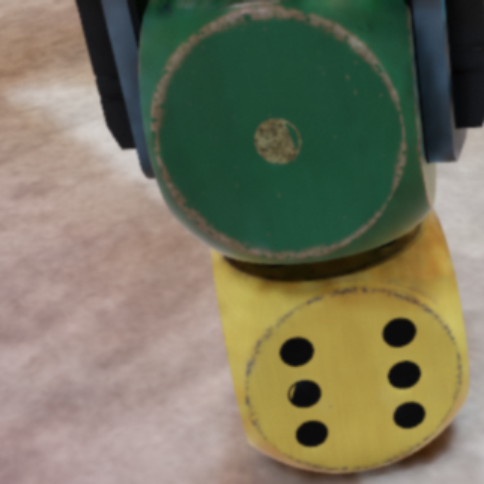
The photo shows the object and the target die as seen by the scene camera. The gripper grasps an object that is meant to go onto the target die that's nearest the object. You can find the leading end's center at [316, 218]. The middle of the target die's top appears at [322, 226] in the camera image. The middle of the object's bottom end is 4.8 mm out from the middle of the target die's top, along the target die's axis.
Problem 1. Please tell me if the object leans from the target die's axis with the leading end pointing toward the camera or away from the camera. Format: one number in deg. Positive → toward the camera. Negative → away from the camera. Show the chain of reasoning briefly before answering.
Leading end at [316, 218]
30 mm back along its center line: [294, 74]
If it were straight, that would be at [294, 78]
The difference has a component of 5.1 px away from the camera
At about 1.79 px/mm, that's 5.1 / 1.79 = 2.8 mm
Its top leans asin(2.8 / 30) = 5° that way, so its leading end points toward the camera
=> 5

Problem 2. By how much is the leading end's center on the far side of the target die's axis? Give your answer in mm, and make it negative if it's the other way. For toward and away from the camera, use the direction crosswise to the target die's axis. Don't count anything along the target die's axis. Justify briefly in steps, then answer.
Leading end at [316, 218], target die at [322, 226]
Gap along the axis ≈ 4.8 mm
Pushed straight on, it lands at [320, 239]
Its miss has a component of 12.2 px toward the camera
Scale that way ≈ 2.19 px/mm
Offset = 12.2 / 2.19 = 5.6 mm
=> -5.6
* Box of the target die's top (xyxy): [212, 176, 434, 284]
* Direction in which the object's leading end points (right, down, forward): [0.13, 0.87, 0.48]
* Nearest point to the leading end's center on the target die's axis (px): [319, 205]
